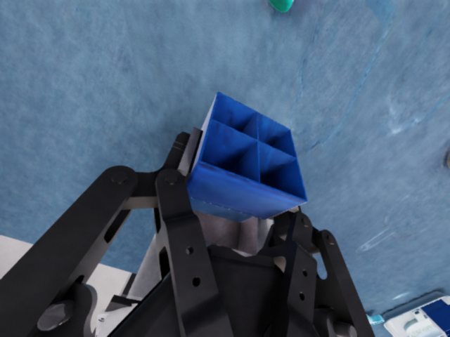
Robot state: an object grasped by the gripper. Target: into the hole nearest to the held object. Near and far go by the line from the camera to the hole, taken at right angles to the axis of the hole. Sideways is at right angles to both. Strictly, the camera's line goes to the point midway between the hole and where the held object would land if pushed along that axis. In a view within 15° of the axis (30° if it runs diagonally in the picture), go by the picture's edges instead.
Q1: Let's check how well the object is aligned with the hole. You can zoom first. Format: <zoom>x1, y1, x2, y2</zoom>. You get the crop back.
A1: <zoom>80, 50, 330, 300</zoom>
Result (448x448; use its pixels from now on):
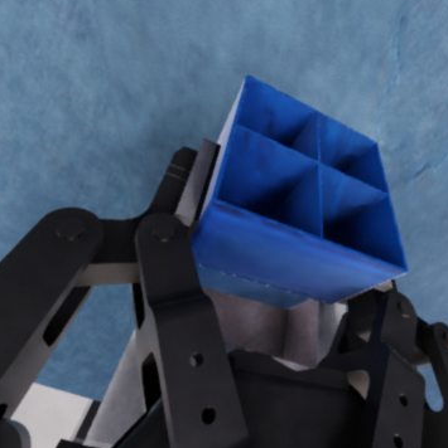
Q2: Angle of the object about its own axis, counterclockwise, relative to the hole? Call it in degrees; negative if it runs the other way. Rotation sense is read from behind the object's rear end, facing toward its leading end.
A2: +4
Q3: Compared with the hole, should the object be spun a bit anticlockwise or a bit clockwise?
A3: clockwise
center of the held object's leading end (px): (249, 239)
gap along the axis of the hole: 3.3 mm
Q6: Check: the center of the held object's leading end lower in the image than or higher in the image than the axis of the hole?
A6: higher
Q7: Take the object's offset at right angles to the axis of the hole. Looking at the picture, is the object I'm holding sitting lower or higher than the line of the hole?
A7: higher
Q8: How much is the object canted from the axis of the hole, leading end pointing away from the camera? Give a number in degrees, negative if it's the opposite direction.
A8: 0
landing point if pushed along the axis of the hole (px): (247, 242)
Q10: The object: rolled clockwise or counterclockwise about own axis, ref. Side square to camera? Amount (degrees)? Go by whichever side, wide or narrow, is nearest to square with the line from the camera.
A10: counterclockwise, 28 degrees
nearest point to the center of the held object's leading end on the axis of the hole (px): (265, 276)
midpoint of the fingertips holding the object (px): (284, 192)
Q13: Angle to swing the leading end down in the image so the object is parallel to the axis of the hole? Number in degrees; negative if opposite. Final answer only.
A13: +1
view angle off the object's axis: 36 degrees
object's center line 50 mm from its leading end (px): (304, 179)
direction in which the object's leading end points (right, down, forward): [-0.43, 0.52, 0.74]
